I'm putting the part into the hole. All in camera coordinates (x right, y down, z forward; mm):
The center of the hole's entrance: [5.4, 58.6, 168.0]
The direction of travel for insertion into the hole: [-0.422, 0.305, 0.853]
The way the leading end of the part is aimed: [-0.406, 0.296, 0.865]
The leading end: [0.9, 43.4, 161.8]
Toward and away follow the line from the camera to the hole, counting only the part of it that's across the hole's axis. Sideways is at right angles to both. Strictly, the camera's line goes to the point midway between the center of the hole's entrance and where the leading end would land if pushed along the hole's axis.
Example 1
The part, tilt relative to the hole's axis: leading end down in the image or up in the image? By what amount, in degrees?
1 deg up
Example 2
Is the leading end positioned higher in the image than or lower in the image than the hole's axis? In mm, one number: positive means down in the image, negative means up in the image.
-13.1
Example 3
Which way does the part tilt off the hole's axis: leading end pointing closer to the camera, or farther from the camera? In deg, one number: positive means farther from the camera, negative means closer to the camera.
+1
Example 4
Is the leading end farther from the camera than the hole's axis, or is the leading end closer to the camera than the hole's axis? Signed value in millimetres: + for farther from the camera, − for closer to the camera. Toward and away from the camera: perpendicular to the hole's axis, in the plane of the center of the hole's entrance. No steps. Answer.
-7.5
